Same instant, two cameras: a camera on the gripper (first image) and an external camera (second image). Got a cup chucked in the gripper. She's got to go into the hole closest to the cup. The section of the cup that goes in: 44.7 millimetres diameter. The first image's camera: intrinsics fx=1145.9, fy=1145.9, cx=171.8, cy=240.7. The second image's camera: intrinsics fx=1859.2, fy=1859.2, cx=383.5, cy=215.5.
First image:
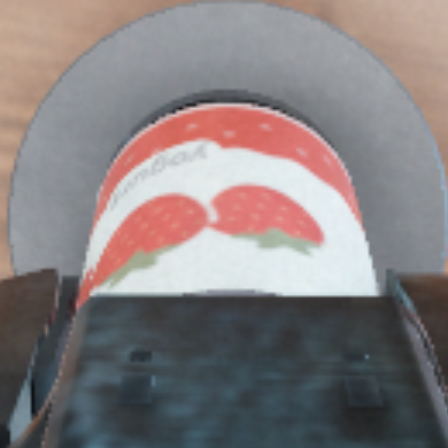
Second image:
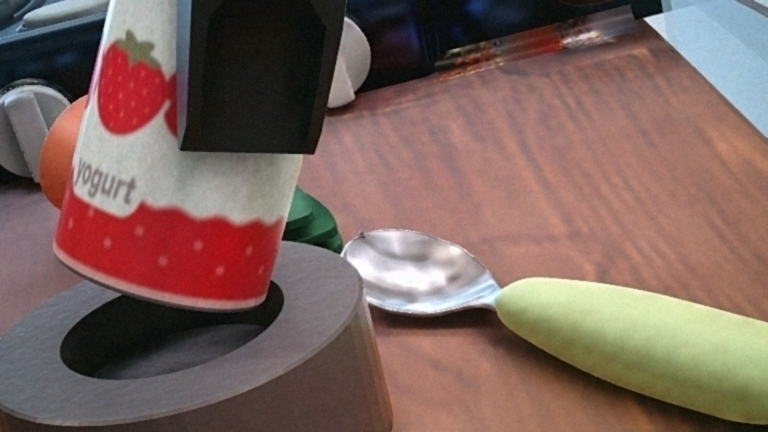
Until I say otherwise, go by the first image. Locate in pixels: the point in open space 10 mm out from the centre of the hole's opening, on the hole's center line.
[224, 220]
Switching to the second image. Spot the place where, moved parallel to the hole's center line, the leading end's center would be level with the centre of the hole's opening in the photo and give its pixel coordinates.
[172, 322]
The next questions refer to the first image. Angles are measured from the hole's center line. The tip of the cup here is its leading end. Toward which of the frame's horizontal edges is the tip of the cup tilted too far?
Toward the top edge
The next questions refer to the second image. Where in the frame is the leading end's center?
[159, 274]
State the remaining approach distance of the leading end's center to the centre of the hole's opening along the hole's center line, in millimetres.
11.0 mm
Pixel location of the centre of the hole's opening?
[172, 322]
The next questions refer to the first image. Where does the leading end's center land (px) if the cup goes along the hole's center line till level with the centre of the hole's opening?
[227, 220]
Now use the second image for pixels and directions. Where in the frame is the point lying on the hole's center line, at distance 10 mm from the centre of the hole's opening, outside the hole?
[160, 279]
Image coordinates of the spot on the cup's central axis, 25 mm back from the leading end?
[188, 158]
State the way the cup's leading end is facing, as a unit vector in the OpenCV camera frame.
[-0.26, 0.94, 0.20]
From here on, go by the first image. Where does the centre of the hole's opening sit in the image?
[225, 220]
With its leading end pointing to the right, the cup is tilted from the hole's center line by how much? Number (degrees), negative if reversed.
-1
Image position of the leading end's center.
[226, 220]
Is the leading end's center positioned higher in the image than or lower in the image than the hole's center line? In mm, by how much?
lower, 0.1 mm
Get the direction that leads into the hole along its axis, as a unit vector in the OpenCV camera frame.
[0.06, -0.01, 1.00]
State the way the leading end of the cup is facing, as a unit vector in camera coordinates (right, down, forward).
[0.03, -0.49, 0.87]
